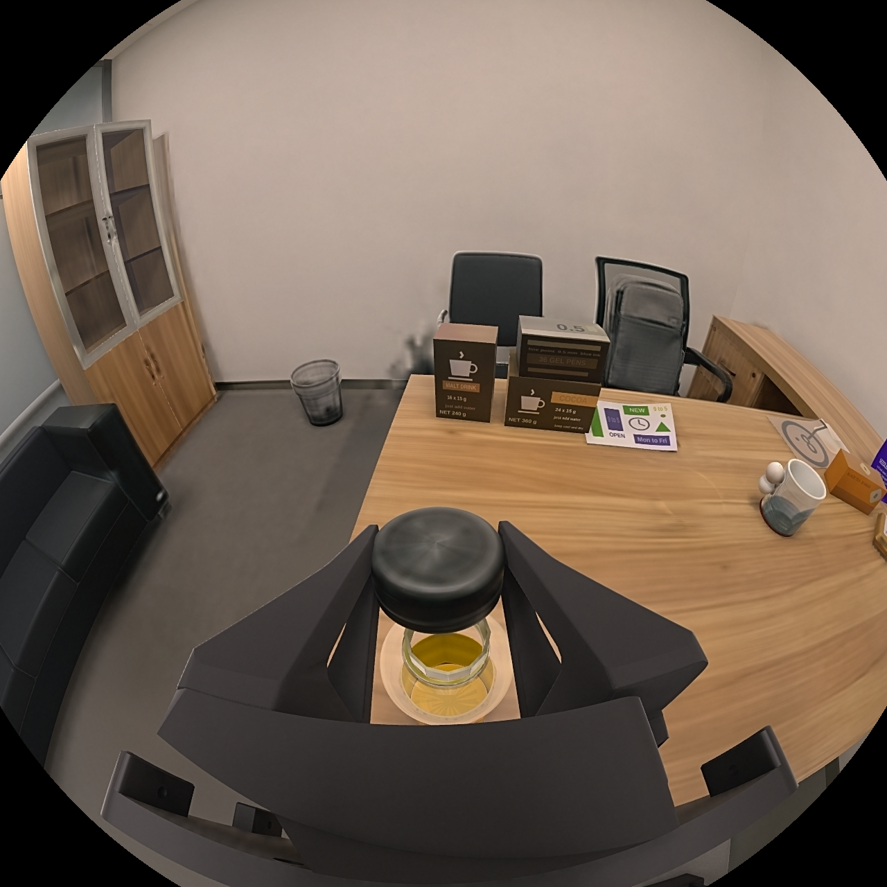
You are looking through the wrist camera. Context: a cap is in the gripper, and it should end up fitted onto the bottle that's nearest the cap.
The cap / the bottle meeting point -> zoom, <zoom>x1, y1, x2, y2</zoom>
<zoom>300, 490, 570, 760</zoom>
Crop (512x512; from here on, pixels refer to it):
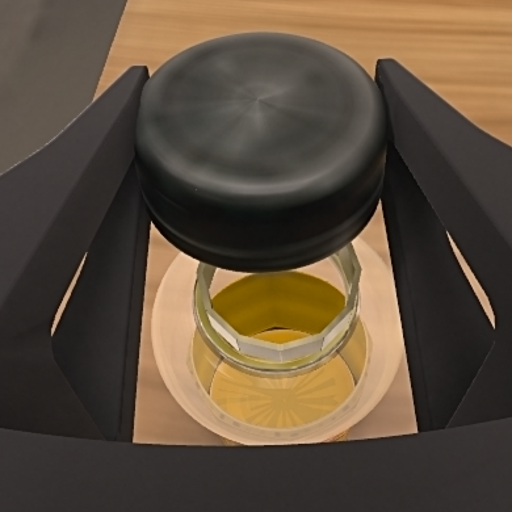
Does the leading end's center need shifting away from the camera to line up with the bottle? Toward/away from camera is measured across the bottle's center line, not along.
no
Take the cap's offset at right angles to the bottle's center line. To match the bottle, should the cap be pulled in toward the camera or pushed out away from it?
Pulled in
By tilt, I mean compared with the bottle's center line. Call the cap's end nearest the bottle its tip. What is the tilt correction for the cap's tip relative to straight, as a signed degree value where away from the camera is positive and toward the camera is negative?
+14°
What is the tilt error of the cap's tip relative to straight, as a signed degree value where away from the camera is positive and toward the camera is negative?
-14°
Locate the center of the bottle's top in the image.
[278, 272]
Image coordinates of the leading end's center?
[261, 175]
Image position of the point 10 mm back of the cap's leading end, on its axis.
[259, 135]
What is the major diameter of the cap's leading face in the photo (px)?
242 px
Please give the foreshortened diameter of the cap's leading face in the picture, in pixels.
179 px
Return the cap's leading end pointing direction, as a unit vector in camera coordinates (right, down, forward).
[0.02, 0.89, 0.45]
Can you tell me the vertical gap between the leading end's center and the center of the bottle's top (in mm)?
38.7 mm
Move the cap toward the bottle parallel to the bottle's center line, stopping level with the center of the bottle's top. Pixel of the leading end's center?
[267, 250]
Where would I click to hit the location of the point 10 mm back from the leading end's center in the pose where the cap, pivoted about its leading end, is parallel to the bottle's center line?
[259, 147]
